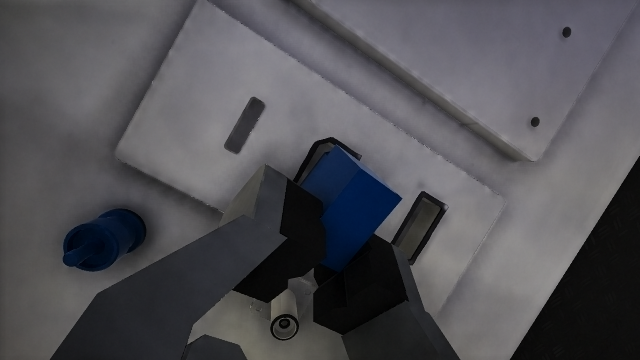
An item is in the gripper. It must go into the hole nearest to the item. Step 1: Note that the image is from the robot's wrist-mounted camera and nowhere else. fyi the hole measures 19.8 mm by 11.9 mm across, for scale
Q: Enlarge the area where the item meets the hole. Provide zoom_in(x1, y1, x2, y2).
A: zoom_in(250, 90, 410, 250)
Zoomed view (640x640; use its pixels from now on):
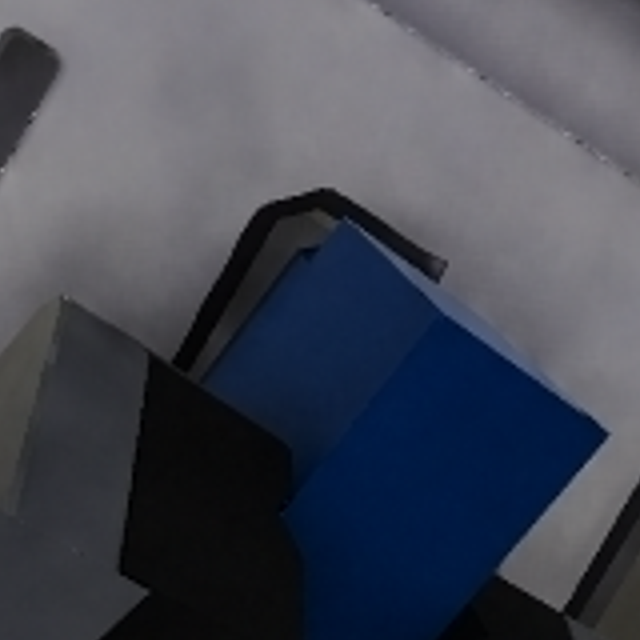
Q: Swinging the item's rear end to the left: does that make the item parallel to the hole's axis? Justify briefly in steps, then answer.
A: Leading end at (287, 347)
20 mm back along its center line: (361, 475)
If it were straight, that would be at (346, 393)
The difference has a component of 17.9 px to the right
At about 17.65 px/mm, that's 17.9 / 17.65 = 1.0 mm
Its rear end leans asin(1.0 / 20) = 3° that way, so its leading end points to the left
Answer: Yes
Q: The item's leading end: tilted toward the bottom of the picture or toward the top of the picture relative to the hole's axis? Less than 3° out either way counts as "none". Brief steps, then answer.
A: Leading end at (287, 347)
20 mm back along its center line: (361, 475)
If it were straight, that would be at (346, 393)
The difference has a component of 85.4 px toward the bottom of the picture
At about 17.7 px/mm, that's 85.4 / 17.7 = 4.8 mm
Its rear end leans asin(4.8 / 20) = 14° that way, so its leading end points toward the top of the picture
Answer: Up
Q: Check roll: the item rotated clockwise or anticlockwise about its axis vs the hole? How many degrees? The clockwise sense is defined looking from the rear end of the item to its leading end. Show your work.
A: Across its leading end, its midline runs from (220, 435) to (357, 256)
Matched to the hole, that would run from (227, 439) to (350, 252)
So it's rolled about 4° clockwise
Answer: Clockwise, 4°
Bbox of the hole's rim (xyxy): [180, 212, 416, 484]
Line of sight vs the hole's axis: 12°
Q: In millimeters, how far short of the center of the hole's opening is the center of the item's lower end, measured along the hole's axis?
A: Can't tell exactly when looking along the axis: roughly 0 to 11 mm. A look from the side would settle it.
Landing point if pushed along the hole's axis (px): (277, 340)
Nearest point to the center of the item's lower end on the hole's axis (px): (304, 350)
